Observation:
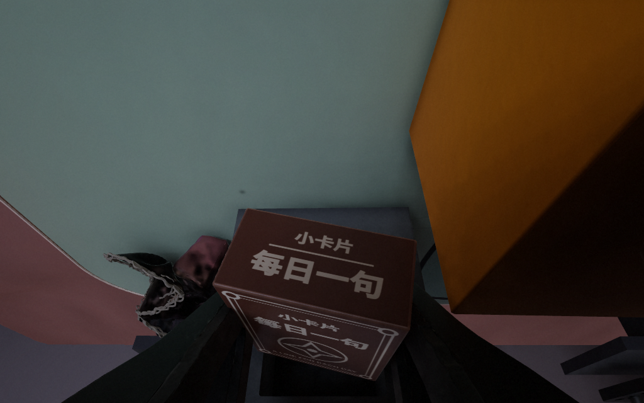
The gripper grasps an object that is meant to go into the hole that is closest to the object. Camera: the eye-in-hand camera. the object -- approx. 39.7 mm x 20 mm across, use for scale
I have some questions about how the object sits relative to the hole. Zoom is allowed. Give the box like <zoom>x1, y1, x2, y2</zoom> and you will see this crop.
<zoom>200, 183, 420, 403</zoom>
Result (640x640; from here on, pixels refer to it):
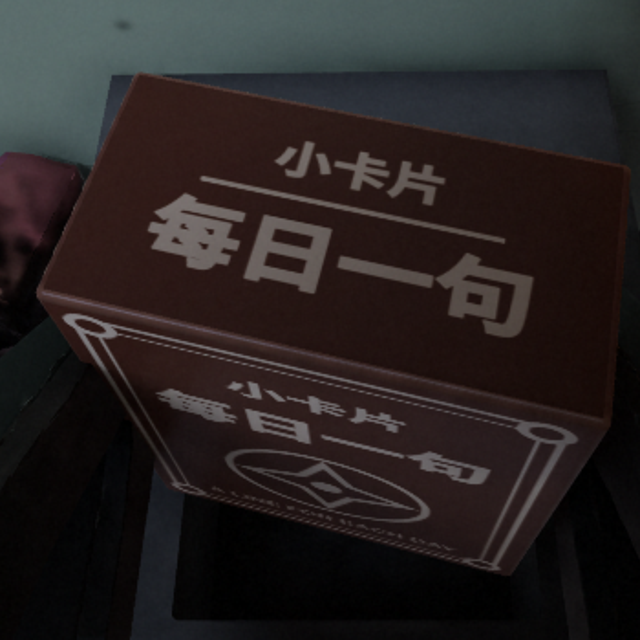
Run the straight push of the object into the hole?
Not yet. Swing the object's rear end 2 degrees up in the image, pivoting on its leading end. Twist it 13 degrees counterclockwise, as seen from its rear end. Move the object 4.6 mm down in the image. Then slide it straight in.
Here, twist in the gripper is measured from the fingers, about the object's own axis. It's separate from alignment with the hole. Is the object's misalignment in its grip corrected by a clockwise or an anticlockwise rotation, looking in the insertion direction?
Anticlockwise
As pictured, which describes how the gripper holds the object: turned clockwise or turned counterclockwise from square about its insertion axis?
It's held turned clockwise from square.
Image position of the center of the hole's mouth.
x=356, y=511
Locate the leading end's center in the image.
x=354, y=441
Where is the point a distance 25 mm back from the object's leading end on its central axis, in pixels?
x=350, y=368
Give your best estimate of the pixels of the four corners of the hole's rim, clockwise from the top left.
x=192, y=415, x=522, y=414, x=543, y=620, x=170, y=620
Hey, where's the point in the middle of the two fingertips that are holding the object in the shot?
x=347, y=314
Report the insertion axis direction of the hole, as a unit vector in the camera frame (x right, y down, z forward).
[0.02, 0.63, 0.78]
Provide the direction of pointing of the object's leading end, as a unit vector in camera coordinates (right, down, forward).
[0.01, 0.60, 0.80]
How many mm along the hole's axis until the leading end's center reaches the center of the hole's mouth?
Unclear from nearly end-on: about 0 to 15 mm. A look from the side would settle it.
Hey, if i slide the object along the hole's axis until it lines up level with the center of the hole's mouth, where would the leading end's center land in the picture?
x=356, y=472
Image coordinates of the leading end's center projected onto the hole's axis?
x=354, y=483
